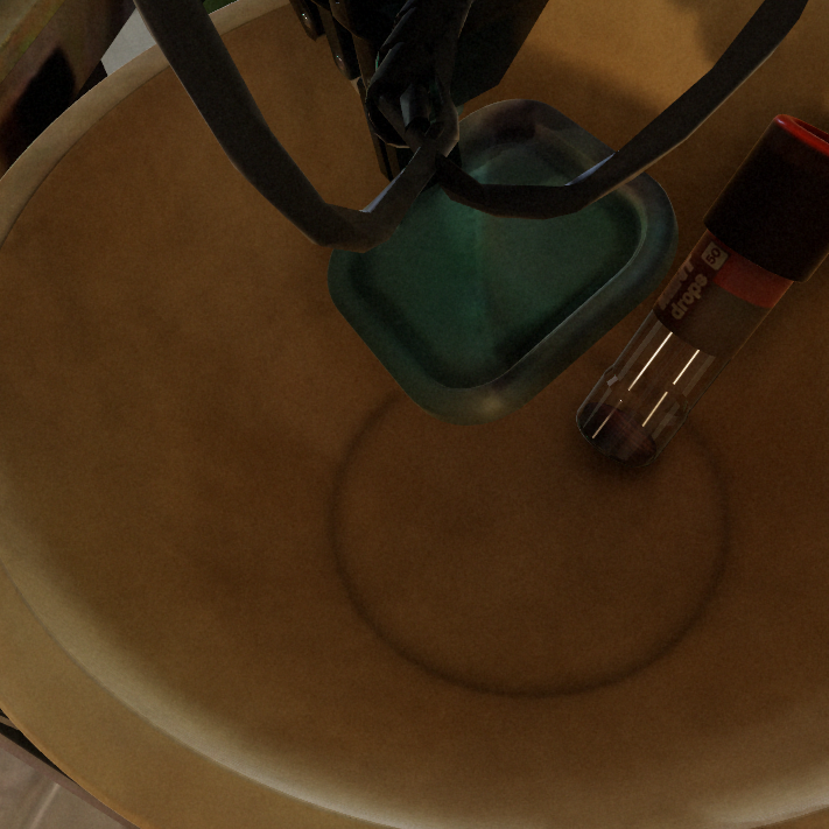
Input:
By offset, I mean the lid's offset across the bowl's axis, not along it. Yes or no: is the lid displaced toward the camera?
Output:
No
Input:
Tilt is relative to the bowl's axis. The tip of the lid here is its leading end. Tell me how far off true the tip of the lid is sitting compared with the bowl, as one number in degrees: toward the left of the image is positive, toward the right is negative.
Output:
-18°
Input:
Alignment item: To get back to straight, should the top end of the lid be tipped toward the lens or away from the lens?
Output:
The top end should be tipped 12° away from the lens.
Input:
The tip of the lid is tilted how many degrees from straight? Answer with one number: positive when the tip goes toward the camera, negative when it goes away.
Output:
-12°
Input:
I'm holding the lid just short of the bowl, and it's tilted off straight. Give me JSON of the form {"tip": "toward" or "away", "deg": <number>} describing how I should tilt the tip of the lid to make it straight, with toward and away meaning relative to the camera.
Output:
{"tip": "toward", "deg": 12}
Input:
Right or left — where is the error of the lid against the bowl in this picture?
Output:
Left
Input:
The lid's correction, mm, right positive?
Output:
7 mm
